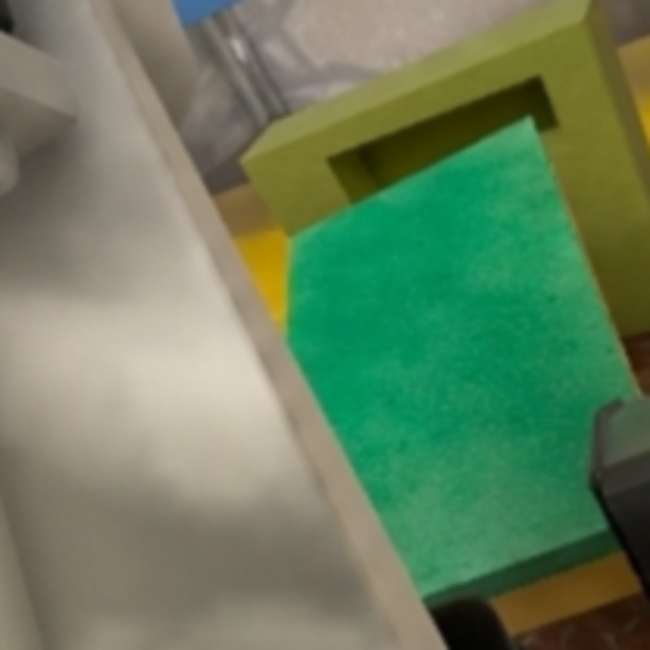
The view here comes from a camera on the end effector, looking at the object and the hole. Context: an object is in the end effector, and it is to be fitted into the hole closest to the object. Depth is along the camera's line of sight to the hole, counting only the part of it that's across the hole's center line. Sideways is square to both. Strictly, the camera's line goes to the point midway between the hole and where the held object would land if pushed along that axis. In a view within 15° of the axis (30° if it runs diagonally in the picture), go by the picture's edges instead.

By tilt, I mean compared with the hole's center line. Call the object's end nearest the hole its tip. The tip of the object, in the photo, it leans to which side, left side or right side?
left
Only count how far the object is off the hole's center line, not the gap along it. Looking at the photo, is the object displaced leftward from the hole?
No
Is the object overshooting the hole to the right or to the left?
right
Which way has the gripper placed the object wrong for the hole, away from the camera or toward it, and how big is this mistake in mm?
Toward the camera, 2 mm.
